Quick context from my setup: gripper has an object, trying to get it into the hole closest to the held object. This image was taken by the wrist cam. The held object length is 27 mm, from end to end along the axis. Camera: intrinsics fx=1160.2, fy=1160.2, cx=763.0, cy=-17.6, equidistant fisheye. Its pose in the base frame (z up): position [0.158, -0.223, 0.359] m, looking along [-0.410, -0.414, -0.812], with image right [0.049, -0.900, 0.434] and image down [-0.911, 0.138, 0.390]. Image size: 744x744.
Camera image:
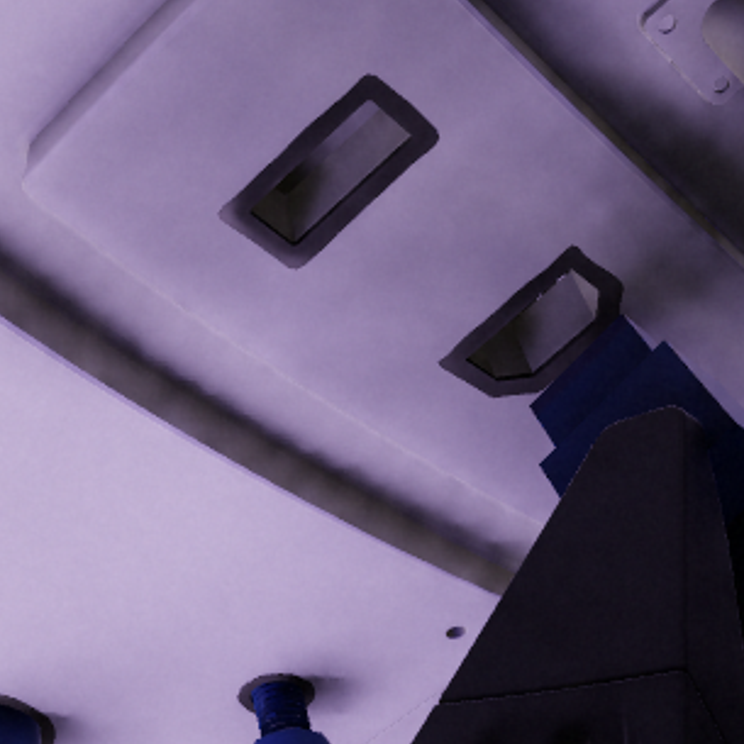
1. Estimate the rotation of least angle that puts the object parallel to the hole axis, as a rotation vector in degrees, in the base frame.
[-5, -4, 0]
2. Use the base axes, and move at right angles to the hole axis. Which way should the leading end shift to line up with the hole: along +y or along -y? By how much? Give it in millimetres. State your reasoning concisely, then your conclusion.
Move right ≈ -3.6 mm, along [0.28, -0.96, 0.00]
Move farther from the camera ≈ -2.4 mm, along [-0.96, -0.28, 0.00]
y: -3.6 × -0.96 + -2.4 × -0.28 = 4.1 mm
So: 4.1 mm +y
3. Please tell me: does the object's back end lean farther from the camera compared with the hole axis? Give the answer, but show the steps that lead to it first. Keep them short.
If it were straight, the object would be seen about 46° from end-on
It's seen about 44° from end-on
Its back end leans 46 - 44 = 2° closer to the camera, so its leading end points farther from the camera
So: No
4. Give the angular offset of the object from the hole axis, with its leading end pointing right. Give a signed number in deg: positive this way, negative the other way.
-6
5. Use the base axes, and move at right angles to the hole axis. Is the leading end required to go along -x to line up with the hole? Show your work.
Move right ≈ -3.6 mm, along [0.28, -0.96, 0.00]
Move farther from the camera ≈ -2.4 mm, along [-0.96, -0.28, 0.00]
x: -3.6 × 0.28 + -2.4 × -0.96 = 1.3 mm
So: No
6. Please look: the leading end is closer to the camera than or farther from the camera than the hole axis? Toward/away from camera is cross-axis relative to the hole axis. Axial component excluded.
Farther
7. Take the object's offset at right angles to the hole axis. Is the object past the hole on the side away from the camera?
Yes
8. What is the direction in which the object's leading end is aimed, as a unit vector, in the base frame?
[-0.07, 0.09, -0.99]
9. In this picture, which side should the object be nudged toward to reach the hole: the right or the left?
It should be nudged toward the left.
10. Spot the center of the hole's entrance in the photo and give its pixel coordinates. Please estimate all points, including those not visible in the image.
(542, 331)
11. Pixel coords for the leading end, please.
(594, 374)
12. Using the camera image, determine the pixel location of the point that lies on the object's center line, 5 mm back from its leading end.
(611, 397)
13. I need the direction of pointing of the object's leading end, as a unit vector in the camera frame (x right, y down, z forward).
[-0.52, -0.31, 0.80]
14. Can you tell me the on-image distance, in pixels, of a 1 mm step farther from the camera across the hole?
5.7
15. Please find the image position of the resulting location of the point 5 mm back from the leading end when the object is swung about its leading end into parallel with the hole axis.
(608, 400)
